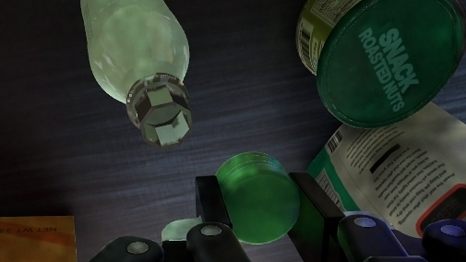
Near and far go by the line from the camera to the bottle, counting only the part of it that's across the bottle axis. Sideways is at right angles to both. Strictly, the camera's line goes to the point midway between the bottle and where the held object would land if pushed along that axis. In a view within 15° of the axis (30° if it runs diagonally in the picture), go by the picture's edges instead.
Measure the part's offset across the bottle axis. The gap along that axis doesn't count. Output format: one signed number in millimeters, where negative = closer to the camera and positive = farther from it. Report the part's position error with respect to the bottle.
16
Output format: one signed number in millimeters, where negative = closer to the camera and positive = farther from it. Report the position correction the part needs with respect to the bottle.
-16
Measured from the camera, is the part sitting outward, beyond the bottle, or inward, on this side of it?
Outward
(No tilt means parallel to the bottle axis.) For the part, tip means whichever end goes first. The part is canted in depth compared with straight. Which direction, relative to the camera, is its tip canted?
Away from the camera
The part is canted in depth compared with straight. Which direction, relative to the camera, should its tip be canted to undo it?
Toward the camera
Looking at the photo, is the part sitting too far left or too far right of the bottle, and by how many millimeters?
Too far right, 17 mm
